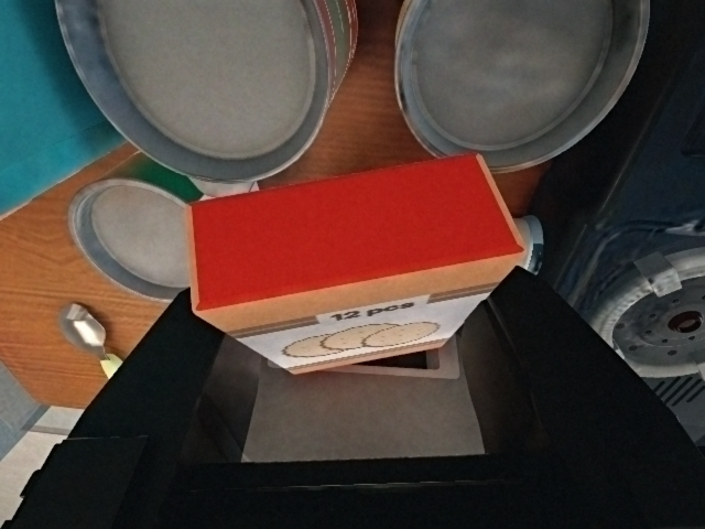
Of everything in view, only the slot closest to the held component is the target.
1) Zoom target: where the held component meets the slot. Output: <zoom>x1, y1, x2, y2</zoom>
<zoom>270, 100, 600, 430</zoom>
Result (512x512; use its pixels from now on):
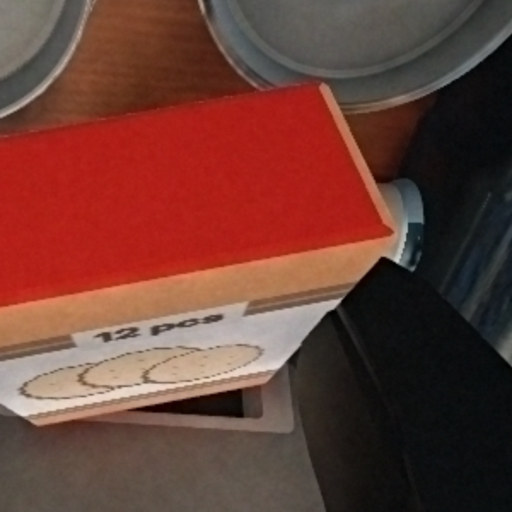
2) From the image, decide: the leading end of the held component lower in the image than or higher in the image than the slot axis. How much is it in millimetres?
0 mm
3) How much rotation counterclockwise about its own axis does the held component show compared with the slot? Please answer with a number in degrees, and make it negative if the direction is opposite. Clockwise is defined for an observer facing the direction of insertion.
13.8
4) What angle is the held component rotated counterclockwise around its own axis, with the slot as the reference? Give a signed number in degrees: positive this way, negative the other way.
13.8
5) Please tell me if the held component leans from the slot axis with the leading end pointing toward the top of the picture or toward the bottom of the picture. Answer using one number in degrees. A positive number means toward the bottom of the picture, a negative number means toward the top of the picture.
-0.5
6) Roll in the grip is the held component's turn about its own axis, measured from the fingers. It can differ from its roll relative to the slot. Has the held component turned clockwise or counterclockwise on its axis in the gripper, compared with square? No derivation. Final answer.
counterclockwise
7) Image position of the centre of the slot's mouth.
(141, 363)
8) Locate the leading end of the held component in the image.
(141, 360)
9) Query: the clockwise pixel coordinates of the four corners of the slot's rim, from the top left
(31, 312), (260, 323), (262, 419), (19, 404)
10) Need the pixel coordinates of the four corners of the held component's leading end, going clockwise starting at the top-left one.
(21, 337), (243, 297), (267, 384), (30, 428)
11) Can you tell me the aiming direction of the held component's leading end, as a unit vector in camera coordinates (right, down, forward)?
[0.05, 0.39, 0.92]
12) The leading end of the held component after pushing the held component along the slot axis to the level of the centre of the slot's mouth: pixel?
(141, 361)
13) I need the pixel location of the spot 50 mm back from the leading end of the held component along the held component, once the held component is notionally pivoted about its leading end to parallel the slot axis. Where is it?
(128, 270)
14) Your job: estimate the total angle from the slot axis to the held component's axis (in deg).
0.5°
